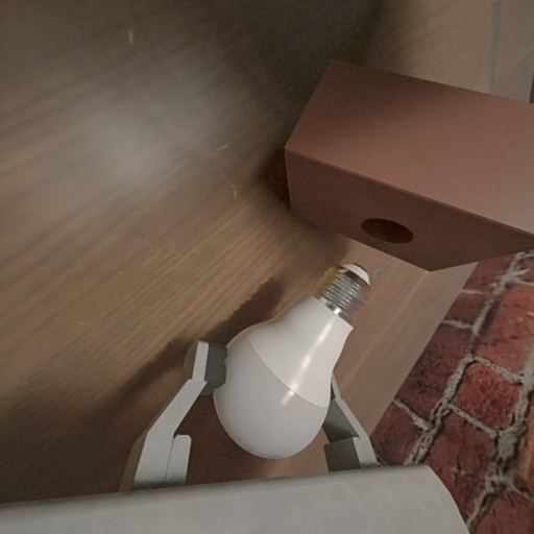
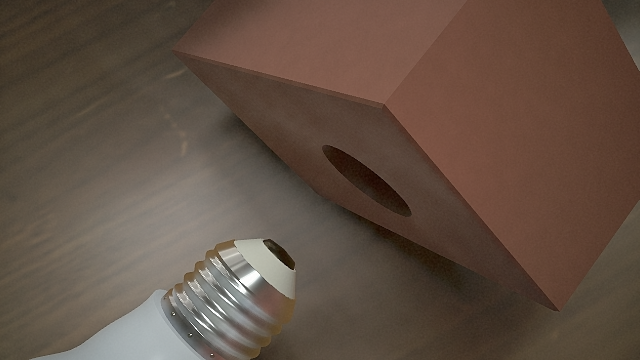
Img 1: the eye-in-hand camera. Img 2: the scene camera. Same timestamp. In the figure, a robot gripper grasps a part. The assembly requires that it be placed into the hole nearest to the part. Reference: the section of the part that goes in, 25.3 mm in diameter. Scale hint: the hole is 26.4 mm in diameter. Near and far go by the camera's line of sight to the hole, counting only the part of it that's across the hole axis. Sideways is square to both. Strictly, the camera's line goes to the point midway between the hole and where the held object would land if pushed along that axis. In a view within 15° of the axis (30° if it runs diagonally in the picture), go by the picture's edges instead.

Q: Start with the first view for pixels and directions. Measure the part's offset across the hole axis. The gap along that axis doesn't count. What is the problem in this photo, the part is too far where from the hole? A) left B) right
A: A
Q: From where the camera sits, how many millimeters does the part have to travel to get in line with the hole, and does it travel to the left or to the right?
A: 3.5 mm, to the right
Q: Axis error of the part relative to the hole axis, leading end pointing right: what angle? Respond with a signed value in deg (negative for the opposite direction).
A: 11
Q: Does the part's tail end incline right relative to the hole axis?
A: No
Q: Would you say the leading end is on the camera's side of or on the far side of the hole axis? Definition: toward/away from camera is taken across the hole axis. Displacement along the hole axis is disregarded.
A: Camera's side
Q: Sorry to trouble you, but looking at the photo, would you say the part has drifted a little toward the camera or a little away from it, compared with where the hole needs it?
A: toward
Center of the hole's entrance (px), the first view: [385, 231]
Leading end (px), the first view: [360, 266]
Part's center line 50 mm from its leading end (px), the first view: [301, 341]
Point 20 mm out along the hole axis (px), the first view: [369, 264]
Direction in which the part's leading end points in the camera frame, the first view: [0.62, -0.79, -0.01]
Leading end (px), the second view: [284, 249]
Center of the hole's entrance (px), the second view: [366, 181]
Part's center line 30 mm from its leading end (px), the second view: [195, 342]
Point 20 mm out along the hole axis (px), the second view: [313, 247]
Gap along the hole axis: 24.3 mm
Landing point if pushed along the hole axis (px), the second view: [348, 168]
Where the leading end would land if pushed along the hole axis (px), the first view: [380, 226]
